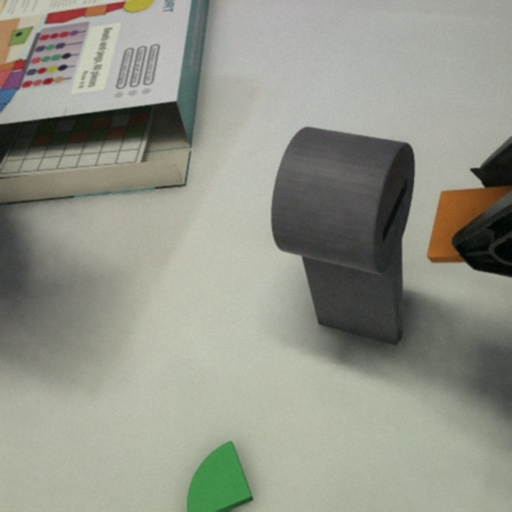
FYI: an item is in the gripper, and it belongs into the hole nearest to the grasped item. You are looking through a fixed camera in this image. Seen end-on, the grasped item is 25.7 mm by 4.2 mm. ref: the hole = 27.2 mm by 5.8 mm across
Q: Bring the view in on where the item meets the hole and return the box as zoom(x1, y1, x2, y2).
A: zoom(350, 160, 490, 300)
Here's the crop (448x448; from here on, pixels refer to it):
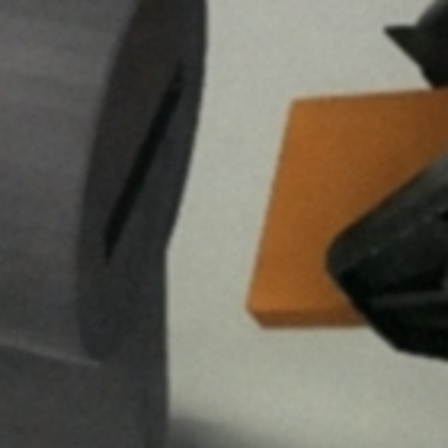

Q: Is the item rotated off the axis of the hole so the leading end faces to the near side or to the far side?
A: Far side

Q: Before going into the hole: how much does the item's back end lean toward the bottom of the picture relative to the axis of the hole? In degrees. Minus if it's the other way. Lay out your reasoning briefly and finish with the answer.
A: Leading end at (275, 212)
10 mm back along its center line: (366, 208)
If it were straight, that would be at (370, 232)
The difference has a component of 22.1 px toward the top of the picture
At about 9.78 px/mm, that's 22.1 / 9.78 = 2.3 mm
Its back end leans asin(2.3 / 10) = 13° that way, so its leading end points toward the bottom of the picture
Answer: -13

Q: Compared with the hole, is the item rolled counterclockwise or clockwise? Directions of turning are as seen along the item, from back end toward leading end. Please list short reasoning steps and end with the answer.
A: Across its leading end, its midline runs from (251, 321) to (298, 108)
Matched to the hole, that would run from (239, 303) to (308, 126)
So it's rolled about 14° counterclockwise
Answer: Counterclockwise

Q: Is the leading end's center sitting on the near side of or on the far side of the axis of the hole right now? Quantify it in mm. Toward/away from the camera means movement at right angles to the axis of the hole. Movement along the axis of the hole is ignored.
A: Near side, 2.2 mm
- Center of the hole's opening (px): (145, 158)
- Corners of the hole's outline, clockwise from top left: (182, 53), (183, 90), (105, 267), (103, 231)
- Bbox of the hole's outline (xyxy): [103, 53, 183, 267]
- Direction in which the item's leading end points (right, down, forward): [-0.78, 0.02, 0.63]
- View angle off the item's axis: 65°

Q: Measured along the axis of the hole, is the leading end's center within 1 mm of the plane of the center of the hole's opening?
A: No
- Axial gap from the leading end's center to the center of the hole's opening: 15.3 mm
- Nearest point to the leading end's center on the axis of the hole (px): (284, 186)
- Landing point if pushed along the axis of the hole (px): (134, 184)
